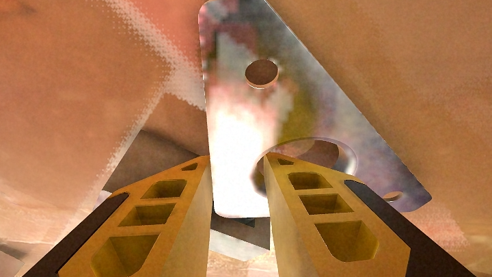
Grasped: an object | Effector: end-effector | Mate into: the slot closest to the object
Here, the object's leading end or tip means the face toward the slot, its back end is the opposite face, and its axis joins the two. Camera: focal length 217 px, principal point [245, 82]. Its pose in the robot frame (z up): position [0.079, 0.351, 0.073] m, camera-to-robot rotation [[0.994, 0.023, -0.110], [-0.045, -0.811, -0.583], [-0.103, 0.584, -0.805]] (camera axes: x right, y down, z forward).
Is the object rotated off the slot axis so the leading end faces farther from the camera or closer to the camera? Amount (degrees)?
Closer, 15°
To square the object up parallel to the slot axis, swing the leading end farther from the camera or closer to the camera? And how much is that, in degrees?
Farther, 15°
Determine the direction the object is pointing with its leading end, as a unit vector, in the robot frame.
[-0.75, -0.64, 0.12]
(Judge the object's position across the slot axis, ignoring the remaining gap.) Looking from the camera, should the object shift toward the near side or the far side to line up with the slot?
Far side
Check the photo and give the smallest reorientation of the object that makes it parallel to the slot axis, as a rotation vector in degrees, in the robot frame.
[6, -4, 14]
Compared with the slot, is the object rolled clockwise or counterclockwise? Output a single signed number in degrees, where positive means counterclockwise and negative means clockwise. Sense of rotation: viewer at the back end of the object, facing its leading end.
6
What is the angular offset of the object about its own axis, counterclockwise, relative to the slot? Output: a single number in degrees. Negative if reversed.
6
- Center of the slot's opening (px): [225, 212]
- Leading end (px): [220, 214]
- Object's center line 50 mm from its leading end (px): [306, 169]
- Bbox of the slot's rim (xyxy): [193, 195, 255, 228]
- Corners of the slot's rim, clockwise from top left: [196, 195], [255, 218], [254, 228], [193, 204]
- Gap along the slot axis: 3 mm
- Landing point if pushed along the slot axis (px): [217, 216]
